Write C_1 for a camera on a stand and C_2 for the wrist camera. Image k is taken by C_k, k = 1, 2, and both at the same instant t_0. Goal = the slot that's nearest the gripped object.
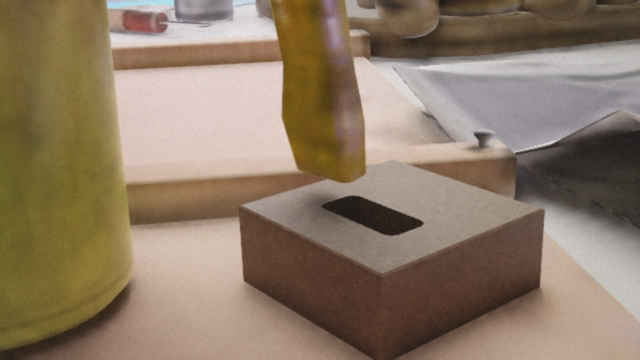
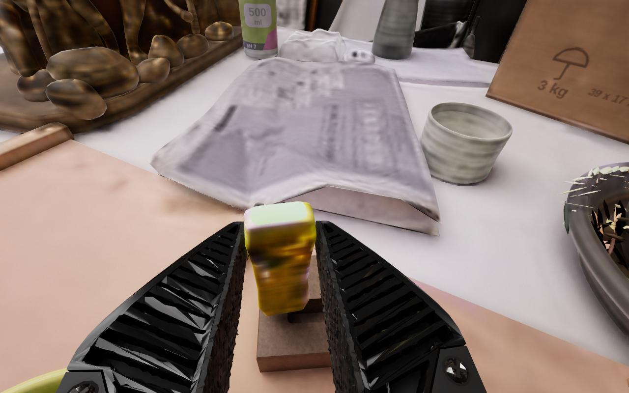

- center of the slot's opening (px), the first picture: (371,214)
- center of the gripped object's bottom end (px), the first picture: (331,173)
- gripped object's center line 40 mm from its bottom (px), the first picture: (308,44)
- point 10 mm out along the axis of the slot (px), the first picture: (370,181)
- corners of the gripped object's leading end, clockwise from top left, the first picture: (294,172), (314,160), (369,174), (349,188)
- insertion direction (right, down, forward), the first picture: [0.03, 0.94, 0.34]
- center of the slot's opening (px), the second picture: (313,310)
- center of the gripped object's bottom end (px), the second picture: (284,305)
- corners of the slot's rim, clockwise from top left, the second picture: (287,300), (338,297), (341,320), (287,323)
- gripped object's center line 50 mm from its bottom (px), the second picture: (282,272)
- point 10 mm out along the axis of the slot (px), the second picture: (314,302)
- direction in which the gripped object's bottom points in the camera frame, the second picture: [-0.07, 0.59, 0.80]
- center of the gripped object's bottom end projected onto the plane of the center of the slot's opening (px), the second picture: (284,312)
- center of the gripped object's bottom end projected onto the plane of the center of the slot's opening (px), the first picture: (332,198)
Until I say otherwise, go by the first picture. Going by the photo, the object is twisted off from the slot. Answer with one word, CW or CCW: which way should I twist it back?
CW
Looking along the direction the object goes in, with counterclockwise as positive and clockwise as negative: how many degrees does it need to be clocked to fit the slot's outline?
-7°
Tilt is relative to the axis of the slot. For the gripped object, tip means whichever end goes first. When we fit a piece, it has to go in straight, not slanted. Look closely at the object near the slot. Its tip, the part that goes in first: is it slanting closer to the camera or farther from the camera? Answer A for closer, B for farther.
B
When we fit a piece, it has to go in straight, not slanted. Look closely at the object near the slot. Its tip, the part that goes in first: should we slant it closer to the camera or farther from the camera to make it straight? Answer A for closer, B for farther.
A
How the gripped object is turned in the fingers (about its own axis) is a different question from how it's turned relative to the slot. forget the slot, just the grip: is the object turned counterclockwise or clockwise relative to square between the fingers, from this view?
counterclockwise
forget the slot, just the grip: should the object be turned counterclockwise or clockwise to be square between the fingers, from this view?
clockwise
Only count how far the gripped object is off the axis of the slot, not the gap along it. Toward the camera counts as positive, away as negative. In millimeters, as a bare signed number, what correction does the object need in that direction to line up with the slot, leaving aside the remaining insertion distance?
13.0
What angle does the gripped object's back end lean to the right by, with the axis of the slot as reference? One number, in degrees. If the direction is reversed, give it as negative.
-8
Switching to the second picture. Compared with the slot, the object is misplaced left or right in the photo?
Left
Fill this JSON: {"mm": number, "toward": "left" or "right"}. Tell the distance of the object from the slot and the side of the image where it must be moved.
{"mm": 17.2, "toward": "right"}
